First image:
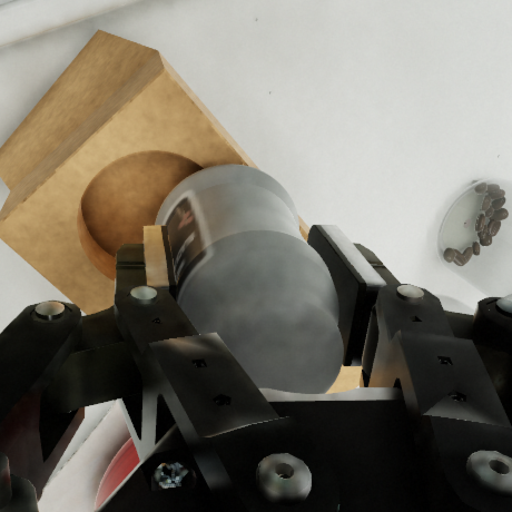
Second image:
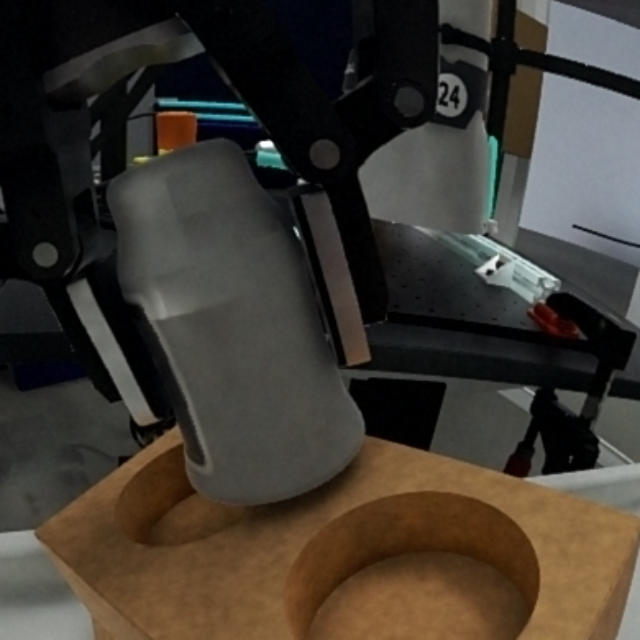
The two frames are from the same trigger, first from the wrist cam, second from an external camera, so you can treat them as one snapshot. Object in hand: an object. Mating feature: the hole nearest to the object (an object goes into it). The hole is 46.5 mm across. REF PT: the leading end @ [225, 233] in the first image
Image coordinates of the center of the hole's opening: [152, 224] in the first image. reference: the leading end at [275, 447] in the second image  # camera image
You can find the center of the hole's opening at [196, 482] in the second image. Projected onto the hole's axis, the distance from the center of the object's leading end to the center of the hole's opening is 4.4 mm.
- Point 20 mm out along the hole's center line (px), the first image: [155, 251]
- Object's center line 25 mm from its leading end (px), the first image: [239, 269]
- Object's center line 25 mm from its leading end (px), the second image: [243, 354]
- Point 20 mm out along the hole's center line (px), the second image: [166, 416]
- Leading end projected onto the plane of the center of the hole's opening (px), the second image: [280, 462]
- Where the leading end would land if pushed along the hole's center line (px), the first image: [223, 227]

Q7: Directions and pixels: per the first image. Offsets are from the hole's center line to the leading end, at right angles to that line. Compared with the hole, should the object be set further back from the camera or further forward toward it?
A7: Further forward

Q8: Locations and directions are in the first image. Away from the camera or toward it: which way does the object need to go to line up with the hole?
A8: toward

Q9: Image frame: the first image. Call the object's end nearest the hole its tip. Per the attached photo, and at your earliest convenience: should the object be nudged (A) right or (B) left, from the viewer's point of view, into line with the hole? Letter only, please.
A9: B

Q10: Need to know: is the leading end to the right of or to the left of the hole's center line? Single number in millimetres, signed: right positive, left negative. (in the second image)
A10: 21.2

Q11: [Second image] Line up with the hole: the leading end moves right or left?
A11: Left

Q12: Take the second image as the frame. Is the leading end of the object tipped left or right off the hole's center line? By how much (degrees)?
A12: Left, 1°
